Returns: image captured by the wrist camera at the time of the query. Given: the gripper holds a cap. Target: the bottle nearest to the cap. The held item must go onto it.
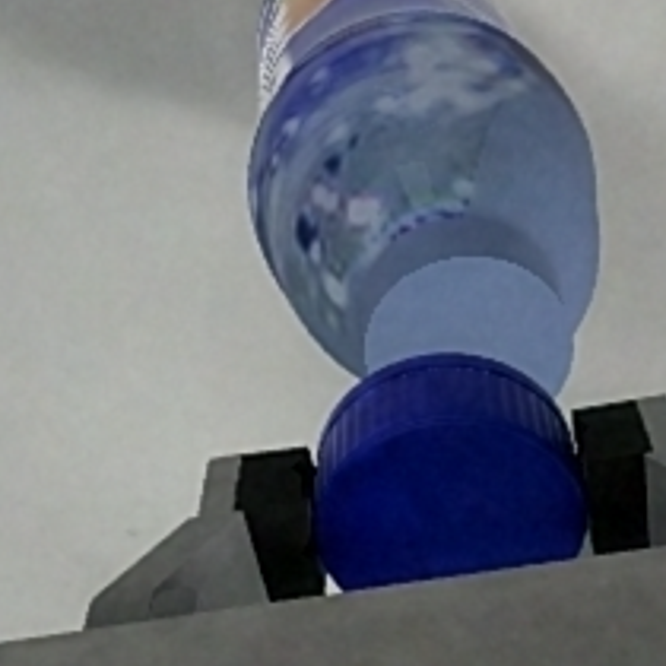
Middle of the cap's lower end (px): (446, 465)
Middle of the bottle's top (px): (471, 352)
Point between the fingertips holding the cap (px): (445, 459)
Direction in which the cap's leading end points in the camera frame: [-0.11, -0.57, 0.81]
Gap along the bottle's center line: 17.2 mm
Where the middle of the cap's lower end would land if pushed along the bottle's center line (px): (434, 410)
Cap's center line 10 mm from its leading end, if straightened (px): (454, 501)
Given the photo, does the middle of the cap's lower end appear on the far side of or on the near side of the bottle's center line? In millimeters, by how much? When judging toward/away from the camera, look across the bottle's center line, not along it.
9.1 mm to the far side
